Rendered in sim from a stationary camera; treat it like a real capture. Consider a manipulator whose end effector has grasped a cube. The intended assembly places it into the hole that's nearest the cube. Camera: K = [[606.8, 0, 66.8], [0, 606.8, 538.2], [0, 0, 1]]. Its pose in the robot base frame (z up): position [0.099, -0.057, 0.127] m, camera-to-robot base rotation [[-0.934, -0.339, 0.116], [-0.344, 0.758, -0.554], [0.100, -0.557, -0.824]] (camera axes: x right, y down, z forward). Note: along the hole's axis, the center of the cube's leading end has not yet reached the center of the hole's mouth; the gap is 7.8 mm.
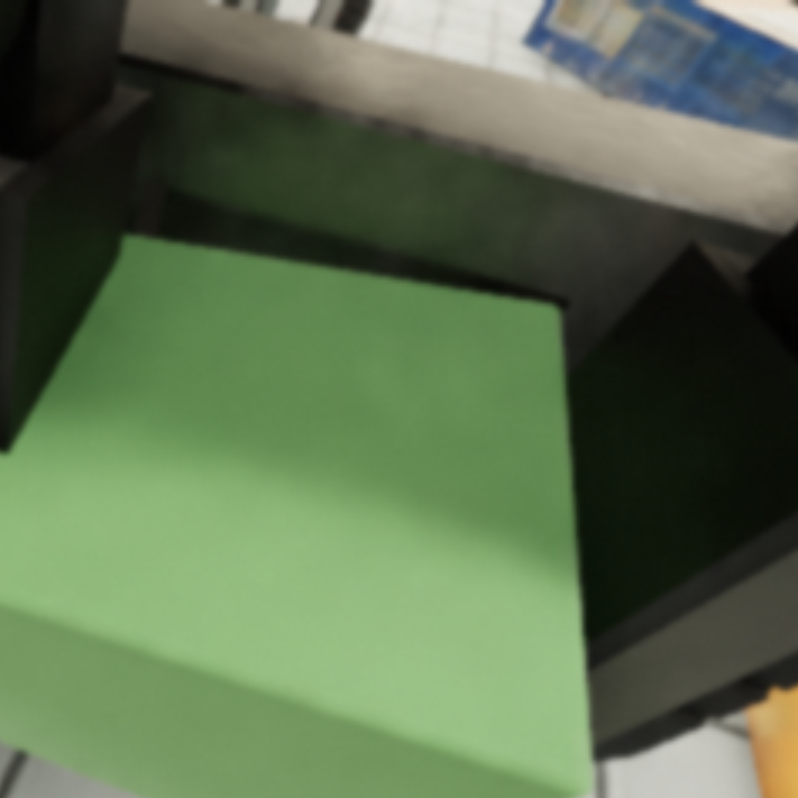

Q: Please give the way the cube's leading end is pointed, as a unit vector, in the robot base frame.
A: [-0.01, -1.00, 0.07]
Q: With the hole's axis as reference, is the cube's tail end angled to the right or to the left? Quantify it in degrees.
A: 1° left
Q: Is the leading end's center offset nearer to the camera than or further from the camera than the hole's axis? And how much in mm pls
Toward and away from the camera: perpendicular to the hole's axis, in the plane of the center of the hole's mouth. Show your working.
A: Leading end at [264, 426], hole at [266, 407]
Gap along the axis ≈ 7.8 mm
Pushed straight in, it lands at [275, 380]
Its miss has a component of 27.9 px nearer to the camera
Scale that way ≈ 7.23 px/mm
Offset = 27.9 / 7.23 = 3.9 mm
=> 3.9 mm nearer
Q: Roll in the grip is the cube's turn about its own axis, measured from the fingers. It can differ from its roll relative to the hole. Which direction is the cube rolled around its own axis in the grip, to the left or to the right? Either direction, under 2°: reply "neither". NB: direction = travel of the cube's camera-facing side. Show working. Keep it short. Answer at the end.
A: Across its leading end, its midline runs from [106, 390] to [443, 467]
Square in the fingers, that would run from [107, 374] to [431, 482]
So it's rolled about 8° to the left
=> Left
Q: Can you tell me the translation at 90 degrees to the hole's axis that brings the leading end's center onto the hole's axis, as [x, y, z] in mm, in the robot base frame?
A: [-0.4, 0.0, -3.9]
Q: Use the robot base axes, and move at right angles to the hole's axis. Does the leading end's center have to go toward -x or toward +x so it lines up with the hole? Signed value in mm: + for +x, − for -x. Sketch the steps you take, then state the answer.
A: Move to the right ≈ -0.3 mm, along [-0.98, 0.00, 0.17]
Move further from the camera ≈ 3.9 mm, along [-0.17, 0.00, -0.98]
x: -0.3 × -0.98 + 3.9 × -0.17 = -0.4 mm
=> -0.4
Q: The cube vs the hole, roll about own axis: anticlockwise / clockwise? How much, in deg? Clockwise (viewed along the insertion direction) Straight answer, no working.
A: 7° anticlockwise
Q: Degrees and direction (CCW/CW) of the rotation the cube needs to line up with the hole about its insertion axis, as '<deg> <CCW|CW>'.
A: 7 CW
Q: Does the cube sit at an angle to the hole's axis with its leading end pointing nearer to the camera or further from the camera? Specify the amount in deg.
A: 4° nearer
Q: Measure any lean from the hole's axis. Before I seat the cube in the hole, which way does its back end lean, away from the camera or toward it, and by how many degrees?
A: Away from the camera, by 4 degrees.
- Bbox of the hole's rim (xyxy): [89, 180, 574, 556]
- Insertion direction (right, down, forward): [0.34, -0.76, 0.55]
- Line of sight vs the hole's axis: 39°
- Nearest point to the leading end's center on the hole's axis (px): [254, 452]
